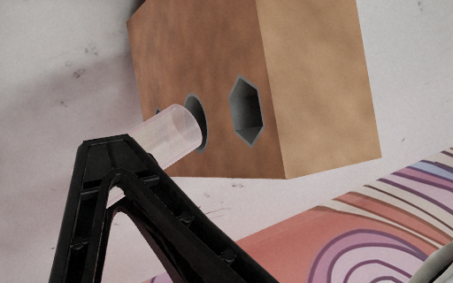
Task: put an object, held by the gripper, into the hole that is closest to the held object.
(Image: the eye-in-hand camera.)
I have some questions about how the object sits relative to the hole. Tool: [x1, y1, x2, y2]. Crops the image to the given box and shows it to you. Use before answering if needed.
[100, 60, 210, 170]
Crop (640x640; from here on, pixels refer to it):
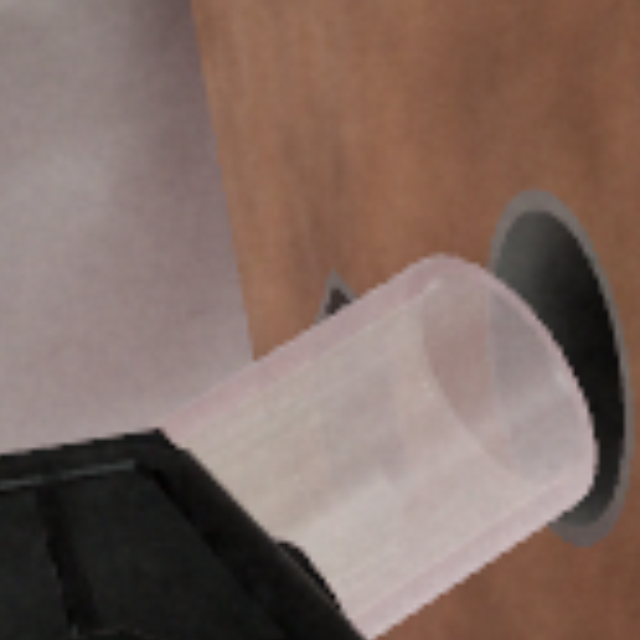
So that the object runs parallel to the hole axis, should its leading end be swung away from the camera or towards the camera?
towards
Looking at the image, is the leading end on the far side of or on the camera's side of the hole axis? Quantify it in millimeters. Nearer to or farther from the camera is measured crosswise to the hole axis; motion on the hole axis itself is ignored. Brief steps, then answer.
Leading end at (499, 382), hole at (555, 368)
Gap along the axis ≈ 3.1 mm
Pushed straight in, it lands at (553, 373)
Its miss has a component of 2.1 px away from the camera
Scale that way ≈ 7.2 px/mm
Offset = 2.1 / 7.2 = 0.3 mm
So: far side, 0.3 mm
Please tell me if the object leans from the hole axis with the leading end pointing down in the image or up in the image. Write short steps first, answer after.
Leading end at (499, 382)
10 mm back along its center line: (353, 474)
If it were straight, that would be at (320, 410)
The difference has a component of 68.3 px down in the image
At about 19.48 px/mm, that's 68.3 / 19.48 = 3.5 mm
Its back end leans asin(3.5 / 10) = 20° that way, so its leading end points up in the image
So: up
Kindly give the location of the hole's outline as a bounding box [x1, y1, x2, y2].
[492, 209, 624, 527]
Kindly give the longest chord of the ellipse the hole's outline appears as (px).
321 px
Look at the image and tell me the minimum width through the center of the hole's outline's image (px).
124 px
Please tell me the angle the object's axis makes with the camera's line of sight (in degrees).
62 degrees
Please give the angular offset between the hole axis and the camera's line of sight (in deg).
67 degrees
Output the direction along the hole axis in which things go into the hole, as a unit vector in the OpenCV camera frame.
[0.89, -0.16, 0.44]
